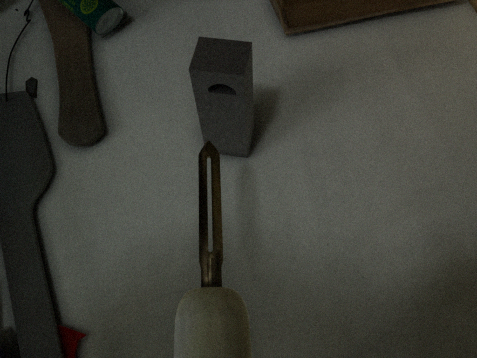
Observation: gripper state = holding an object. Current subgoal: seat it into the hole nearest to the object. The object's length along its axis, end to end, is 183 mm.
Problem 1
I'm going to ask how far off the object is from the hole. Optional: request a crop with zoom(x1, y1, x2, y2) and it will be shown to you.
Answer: zoom(150, 50, 300, 200)
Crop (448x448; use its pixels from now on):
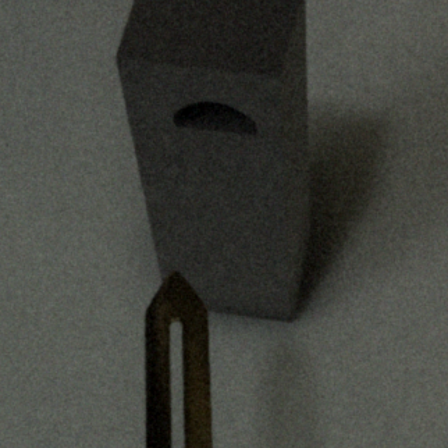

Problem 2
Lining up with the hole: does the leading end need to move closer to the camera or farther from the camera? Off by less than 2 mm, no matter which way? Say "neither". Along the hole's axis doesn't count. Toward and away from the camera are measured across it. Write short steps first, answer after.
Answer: Leading end at (174, 271), hole at (214, 116)
Gap along the axis ≈ 31.3 mm
Pushed straight in, it lands at (215, 117)
Its miss has a component of 0.6 px farther from the camera
Scale that way ≈ 3.75 px/mm
Offset = 0.6 / 3.75 = 0.2 mm
Final answer: neither

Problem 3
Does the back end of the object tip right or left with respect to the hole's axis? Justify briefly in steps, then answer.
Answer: Leading end at (174, 271)
30 mm back along its center line: (177, 444)
If it were straight, that would be at (130, 440)
The difference has a component of 47.0 px right
At about 6.84 px/mm, that's 47.0 / 6.84 = 6.9 mm
Its back end leans asin(6.9 / 30) = 13° that way, so its leading end points left
Final answer: right

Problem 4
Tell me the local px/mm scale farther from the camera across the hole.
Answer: 3.8

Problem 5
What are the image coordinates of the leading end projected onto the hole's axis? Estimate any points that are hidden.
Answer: (173, 270)
